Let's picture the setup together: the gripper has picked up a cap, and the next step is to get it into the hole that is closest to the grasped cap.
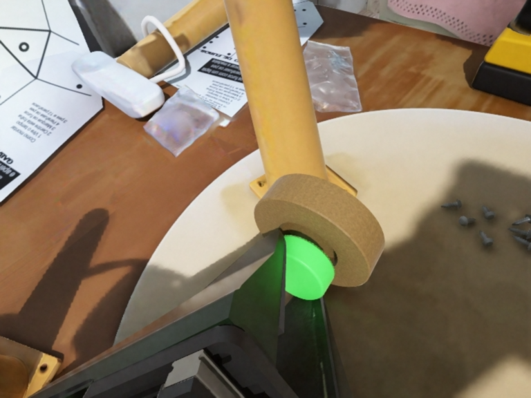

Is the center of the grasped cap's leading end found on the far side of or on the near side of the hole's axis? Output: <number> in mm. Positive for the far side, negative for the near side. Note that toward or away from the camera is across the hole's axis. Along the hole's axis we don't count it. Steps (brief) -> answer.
Leading end at (303, 260), hole at (306, 245)
Gap along the axis ≈ 8.2 mm
Pushed straight in, it lands at (311, 247)
Its miss has a component of 1.4 px to the near side
Scale that way ≈ 0.85 px/mm
Offset = 1.4 / 0.85 = 1.6 mm
=> -1.6
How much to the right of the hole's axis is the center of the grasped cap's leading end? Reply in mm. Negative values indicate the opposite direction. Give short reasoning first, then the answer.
Leading end at (303, 260), hole at (306, 245)
Gap along the axis ≈ 8.2 mm
Pushed straight in, it lands at (311, 247)
Its miss has a component of 5.2 px right
Scale that way ≈ 2.0 px/mm
Offset = 5.2 / 2.0 = 2.6 mm
=> 2.6
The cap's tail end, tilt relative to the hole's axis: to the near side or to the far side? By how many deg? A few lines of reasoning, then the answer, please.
Leading end at (303, 260)
10 mm back along its center line: (293, 275)
If it were straight, that would be at (293, 276)
The difference has a component of 1.0 px to the near side
At about 0.73 px/mm, that's 1.0 / 0.73 = 1.4 mm
Its tail end leans asin(1.4 / 10) = 8° that way, so its leading end points to the far side
=> near side, 8 degrees
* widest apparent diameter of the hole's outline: 69 px
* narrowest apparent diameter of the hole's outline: 29 px
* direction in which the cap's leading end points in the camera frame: [0.55, -0.61, 0.58]
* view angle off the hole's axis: 64 degrees
